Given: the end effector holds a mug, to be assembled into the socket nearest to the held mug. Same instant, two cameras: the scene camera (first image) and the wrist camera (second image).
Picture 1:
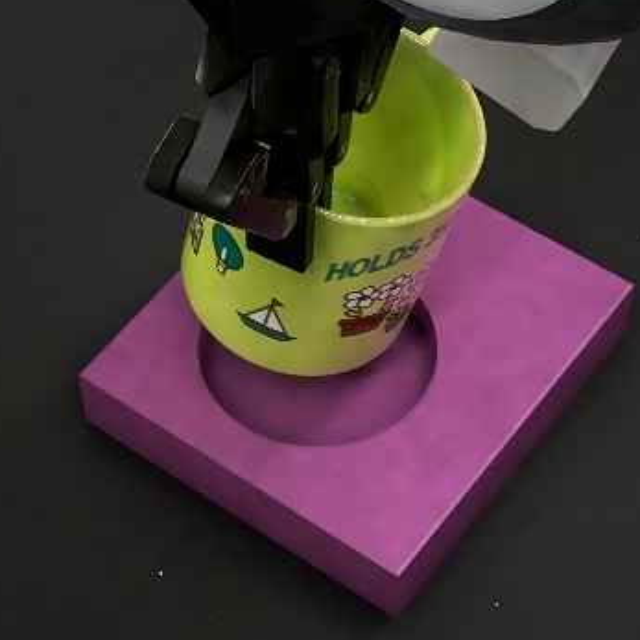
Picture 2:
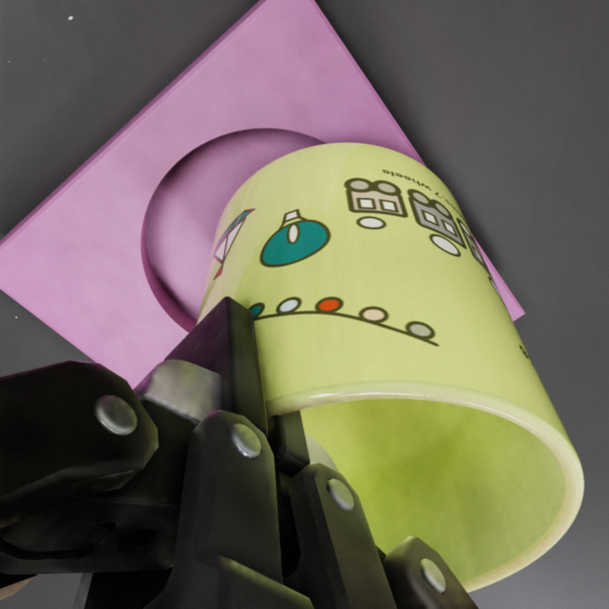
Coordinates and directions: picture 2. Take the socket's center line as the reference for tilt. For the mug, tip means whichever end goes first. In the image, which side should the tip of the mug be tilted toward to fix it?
Left
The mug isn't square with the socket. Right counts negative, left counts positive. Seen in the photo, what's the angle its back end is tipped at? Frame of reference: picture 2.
9°
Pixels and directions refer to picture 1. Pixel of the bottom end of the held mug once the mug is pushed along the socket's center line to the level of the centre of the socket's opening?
[296, 294]
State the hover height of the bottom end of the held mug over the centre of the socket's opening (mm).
10.3 mm
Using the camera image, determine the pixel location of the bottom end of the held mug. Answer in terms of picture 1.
[296, 277]
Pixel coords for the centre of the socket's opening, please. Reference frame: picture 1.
[317, 345]
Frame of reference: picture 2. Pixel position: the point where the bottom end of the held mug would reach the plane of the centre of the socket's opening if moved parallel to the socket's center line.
[333, 246]
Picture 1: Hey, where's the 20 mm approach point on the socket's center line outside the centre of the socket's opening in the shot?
[317, 312]
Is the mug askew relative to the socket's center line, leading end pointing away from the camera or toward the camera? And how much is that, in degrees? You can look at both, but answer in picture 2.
toward, 9°
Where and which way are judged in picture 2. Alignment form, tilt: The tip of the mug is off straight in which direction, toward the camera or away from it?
The tip is off straight by 9° toward the camera.
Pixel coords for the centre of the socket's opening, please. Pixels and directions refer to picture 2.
[266, 253]
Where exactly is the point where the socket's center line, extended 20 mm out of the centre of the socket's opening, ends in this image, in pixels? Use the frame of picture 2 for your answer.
[271, 278]
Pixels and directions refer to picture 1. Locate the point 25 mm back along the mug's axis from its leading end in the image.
[310, 238]
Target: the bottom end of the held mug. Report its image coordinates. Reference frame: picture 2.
[338, 258]
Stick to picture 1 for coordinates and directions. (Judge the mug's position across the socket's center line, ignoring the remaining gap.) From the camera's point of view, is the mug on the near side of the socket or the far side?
The far side.
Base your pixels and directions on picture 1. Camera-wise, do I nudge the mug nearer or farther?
nearer
